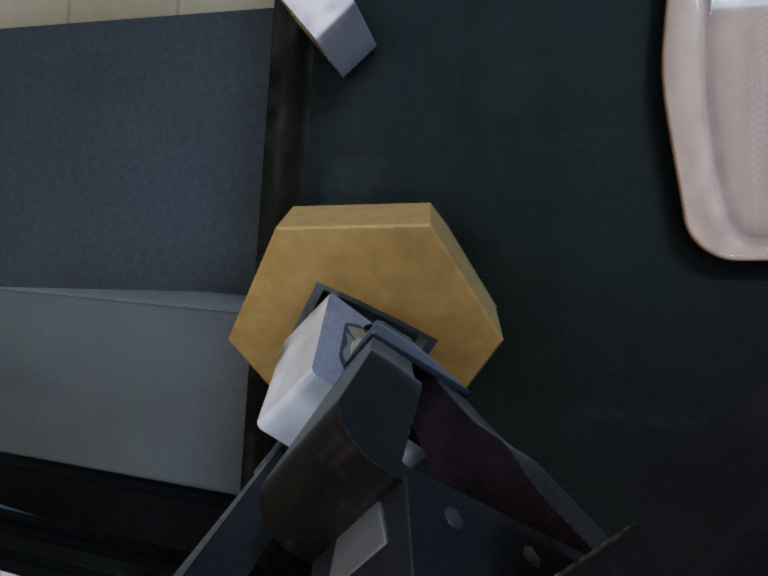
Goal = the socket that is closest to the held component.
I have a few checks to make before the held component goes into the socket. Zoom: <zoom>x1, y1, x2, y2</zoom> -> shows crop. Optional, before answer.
<zoom>210, 190, 490, 470</zoom>
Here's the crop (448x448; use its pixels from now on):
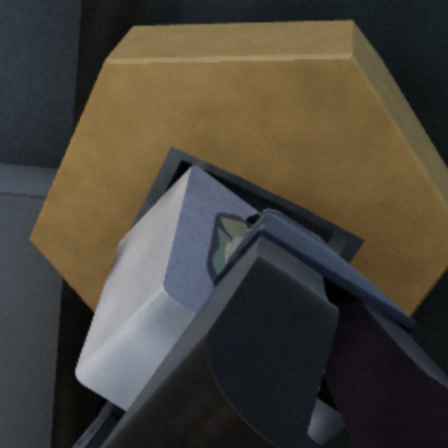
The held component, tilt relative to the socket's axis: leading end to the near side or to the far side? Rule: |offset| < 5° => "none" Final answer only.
none
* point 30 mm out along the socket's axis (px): [221, 333]
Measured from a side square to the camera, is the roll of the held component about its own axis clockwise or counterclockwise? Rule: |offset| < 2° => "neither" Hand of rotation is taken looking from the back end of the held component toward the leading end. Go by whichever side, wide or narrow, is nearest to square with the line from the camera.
clockwise
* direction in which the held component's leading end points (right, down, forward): [0.02, -0.47, 0.88]
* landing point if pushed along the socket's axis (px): [245, 210]
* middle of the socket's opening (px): [242, 241]
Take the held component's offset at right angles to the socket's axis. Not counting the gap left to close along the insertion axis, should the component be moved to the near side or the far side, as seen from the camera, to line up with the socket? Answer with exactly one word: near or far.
far
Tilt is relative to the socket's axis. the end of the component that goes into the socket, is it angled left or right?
left
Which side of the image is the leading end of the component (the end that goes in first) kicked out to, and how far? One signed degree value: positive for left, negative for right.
4.1°
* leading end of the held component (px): [234, 256]
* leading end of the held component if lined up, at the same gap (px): [231, 289]
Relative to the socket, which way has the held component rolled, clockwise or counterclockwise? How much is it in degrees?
clockwise, 14.6°
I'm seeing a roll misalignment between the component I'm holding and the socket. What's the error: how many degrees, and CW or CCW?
14.6° CW
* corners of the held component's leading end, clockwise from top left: [192, 162], [343, 276], [270, 339], [121, 236]
